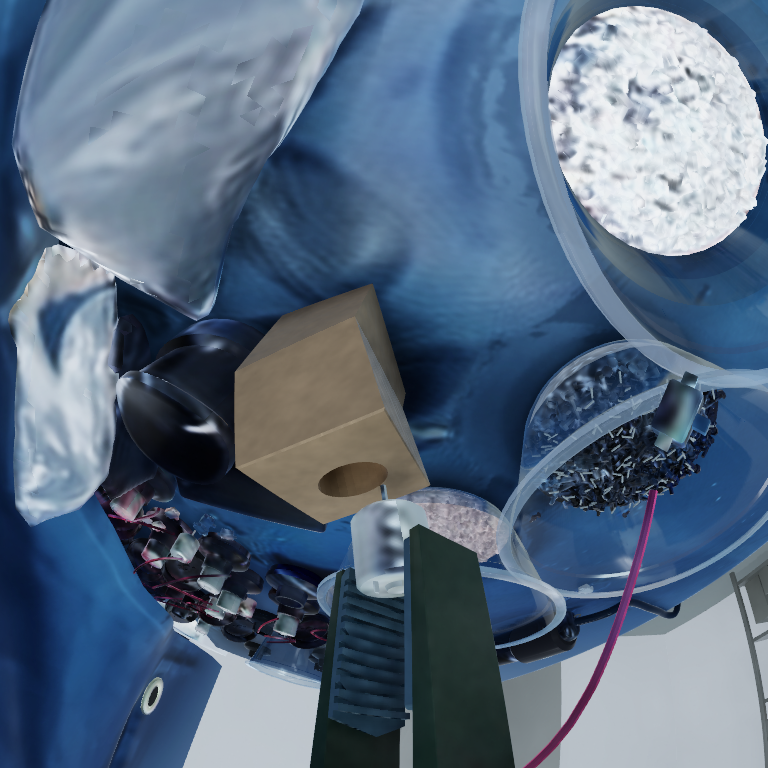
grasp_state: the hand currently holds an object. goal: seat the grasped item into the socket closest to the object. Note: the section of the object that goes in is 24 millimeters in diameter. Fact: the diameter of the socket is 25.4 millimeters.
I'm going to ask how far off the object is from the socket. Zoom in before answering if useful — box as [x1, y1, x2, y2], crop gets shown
[210, 370, 500, 660]
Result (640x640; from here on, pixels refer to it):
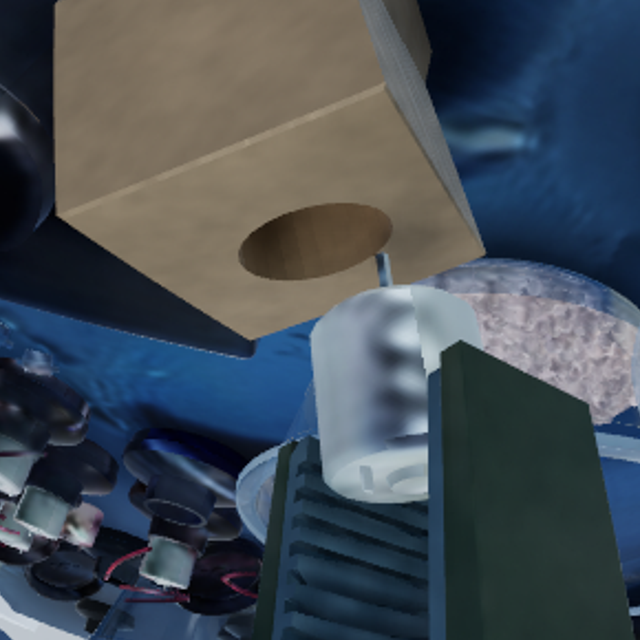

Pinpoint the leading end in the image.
(381, 255)

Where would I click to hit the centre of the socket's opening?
(316, 244)

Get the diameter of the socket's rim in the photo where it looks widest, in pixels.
158 px

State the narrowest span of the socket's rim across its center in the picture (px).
71 px

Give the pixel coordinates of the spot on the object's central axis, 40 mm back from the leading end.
(421, 503)

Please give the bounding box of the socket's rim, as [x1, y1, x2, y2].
[238, 202, 392, 280]

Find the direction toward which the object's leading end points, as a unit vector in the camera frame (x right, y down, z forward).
[-0.13, -0.63, 0.77]

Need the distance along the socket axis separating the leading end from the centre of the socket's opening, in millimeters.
6.7 mm

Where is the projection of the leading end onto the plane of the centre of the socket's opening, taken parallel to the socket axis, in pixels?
(371, 218)

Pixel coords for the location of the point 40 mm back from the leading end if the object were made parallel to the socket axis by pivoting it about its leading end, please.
(456, 506)

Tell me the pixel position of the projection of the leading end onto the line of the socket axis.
(325, 281)

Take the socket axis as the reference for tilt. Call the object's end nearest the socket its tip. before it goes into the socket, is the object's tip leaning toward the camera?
no

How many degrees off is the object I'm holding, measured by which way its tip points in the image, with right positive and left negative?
6°

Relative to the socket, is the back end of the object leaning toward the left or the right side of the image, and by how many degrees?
Toward the left side, 6 degrees

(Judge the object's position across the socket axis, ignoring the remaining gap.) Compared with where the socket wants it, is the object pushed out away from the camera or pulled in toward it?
Pulled in

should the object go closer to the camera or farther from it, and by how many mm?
farther from the camera, 4.0 mm

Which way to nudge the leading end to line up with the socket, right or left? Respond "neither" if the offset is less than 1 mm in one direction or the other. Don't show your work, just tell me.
Left

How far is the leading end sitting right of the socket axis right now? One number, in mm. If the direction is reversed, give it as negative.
9.5
